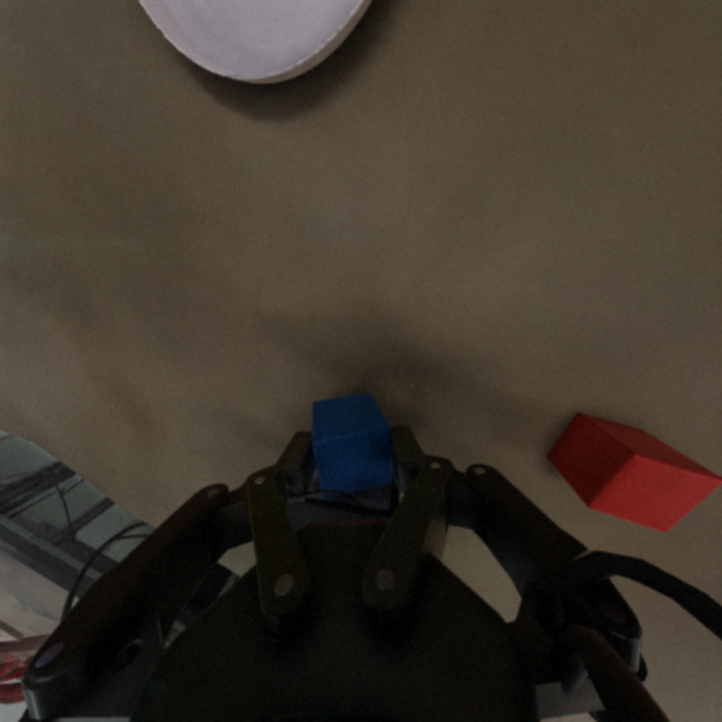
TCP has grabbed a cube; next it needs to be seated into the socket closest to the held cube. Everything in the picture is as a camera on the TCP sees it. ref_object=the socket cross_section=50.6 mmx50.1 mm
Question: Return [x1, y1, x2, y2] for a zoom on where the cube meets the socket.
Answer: [280, 390, 450, 560]
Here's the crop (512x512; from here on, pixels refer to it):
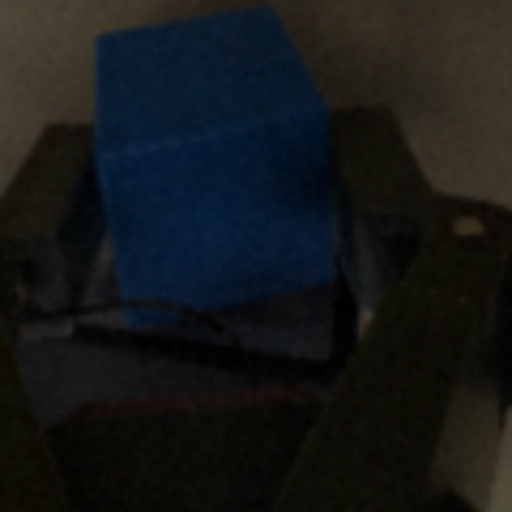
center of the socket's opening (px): [219, 230]
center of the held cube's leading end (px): [217, 226]
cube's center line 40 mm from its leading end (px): [203, 98]
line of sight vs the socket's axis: 46 degrees
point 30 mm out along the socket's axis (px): [212, 136]
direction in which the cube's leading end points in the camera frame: [0.07, 0.94, 0.34]
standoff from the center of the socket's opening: 3.4 mm
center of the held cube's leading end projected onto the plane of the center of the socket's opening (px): [217, 236]
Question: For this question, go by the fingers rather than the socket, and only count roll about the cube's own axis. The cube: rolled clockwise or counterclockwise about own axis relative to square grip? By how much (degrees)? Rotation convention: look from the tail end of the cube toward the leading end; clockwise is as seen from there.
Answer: counterclockwise, 10 degrees
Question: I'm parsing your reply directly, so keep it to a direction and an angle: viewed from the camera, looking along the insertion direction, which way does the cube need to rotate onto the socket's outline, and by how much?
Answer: clockwise 23°
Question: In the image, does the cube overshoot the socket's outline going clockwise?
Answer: No.
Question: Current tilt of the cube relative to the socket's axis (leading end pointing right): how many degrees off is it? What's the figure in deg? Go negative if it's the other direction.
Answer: 2
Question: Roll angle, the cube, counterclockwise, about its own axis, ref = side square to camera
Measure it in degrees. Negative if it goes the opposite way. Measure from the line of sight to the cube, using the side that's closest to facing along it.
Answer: 5
